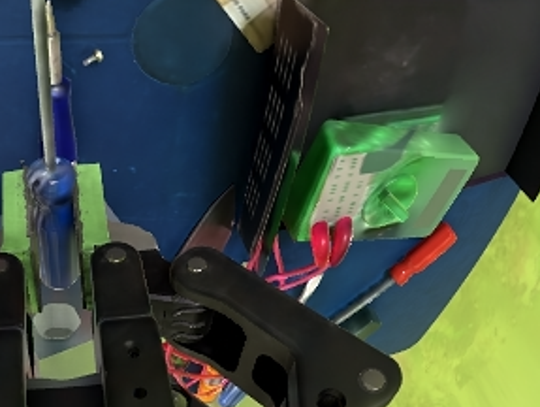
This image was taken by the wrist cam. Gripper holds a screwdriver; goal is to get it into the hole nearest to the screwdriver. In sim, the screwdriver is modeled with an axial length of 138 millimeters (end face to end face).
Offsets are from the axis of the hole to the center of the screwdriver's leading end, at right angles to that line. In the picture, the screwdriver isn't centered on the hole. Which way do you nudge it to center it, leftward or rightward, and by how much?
Leftward, 2 mm
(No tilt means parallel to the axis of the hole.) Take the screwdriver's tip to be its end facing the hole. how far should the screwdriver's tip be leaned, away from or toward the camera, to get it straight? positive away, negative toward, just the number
-8°
